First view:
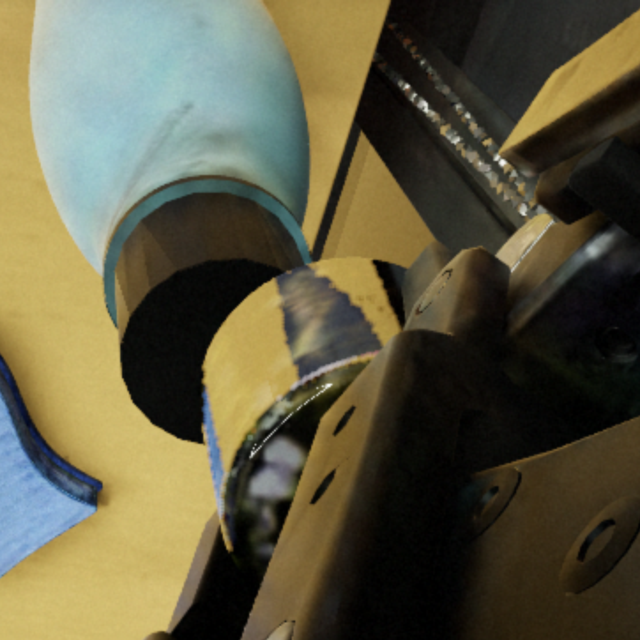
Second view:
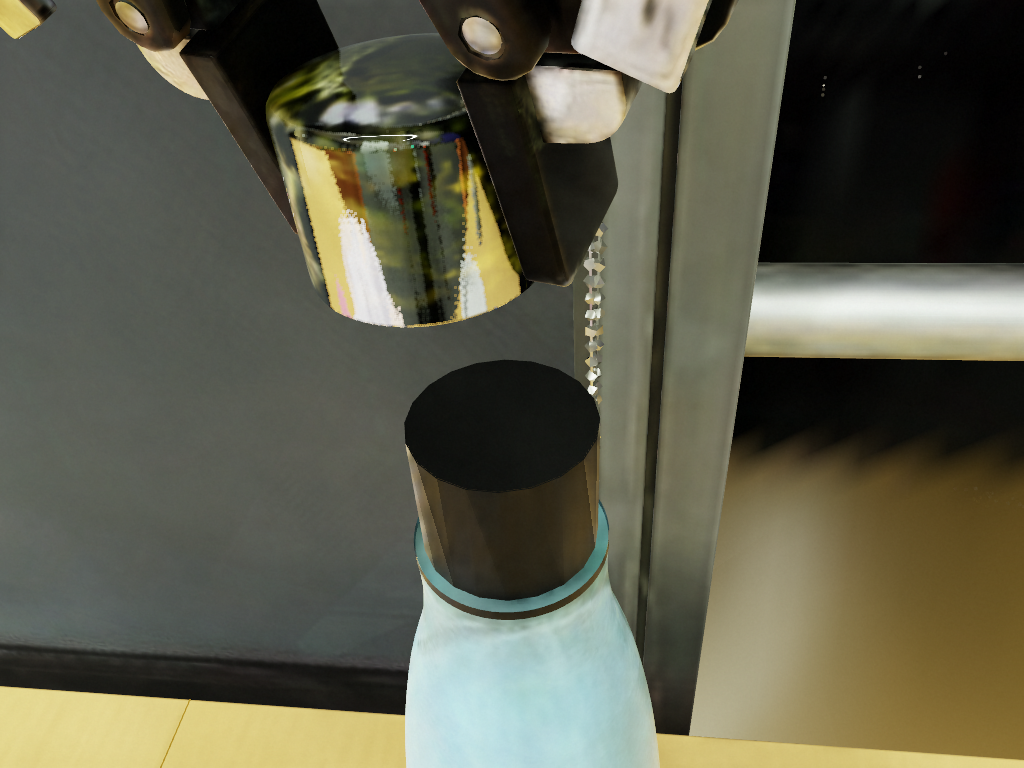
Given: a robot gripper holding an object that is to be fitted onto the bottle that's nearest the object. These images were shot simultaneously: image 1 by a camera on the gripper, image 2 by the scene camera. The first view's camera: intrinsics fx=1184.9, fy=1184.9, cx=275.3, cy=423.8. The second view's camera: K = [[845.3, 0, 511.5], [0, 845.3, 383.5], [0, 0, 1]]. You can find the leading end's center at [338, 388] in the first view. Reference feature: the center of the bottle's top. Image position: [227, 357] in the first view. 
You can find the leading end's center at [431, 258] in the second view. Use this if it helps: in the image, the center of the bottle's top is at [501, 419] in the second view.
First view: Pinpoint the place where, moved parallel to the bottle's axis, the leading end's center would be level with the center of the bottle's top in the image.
[306, 307]
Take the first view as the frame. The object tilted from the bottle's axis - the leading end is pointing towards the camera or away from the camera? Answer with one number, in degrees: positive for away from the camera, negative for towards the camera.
1
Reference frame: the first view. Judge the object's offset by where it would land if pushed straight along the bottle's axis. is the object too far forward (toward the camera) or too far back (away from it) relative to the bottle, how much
too far forward, 4.0 mm
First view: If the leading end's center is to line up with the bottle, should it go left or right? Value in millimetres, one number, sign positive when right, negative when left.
-14.2
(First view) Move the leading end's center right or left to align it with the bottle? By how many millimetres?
Left, 14.2 mm
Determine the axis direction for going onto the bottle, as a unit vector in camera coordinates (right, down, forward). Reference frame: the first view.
[-0.15, -0.51, 0.84]
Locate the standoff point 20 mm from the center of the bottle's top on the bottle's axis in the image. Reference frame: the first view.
[243, 421]
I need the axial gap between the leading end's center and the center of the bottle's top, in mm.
25.8 mm
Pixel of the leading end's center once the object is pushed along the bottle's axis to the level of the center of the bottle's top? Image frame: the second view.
[448, 380]
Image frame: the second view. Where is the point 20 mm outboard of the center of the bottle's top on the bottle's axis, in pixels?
[492, 324]
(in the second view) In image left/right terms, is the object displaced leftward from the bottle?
Yes
